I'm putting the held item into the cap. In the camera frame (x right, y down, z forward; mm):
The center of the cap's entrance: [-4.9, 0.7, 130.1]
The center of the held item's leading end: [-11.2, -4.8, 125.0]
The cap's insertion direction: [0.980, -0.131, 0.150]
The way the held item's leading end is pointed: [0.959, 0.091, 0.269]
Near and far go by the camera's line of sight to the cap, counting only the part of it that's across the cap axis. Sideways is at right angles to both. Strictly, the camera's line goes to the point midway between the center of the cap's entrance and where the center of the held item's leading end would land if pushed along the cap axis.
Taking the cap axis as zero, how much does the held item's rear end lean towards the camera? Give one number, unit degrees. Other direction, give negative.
7

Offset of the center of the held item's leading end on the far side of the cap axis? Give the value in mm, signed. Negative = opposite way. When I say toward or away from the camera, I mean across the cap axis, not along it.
-4.2

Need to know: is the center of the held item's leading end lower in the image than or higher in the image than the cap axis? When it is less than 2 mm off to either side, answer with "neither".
Higher

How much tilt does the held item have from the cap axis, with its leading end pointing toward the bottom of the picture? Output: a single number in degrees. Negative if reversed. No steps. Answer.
13
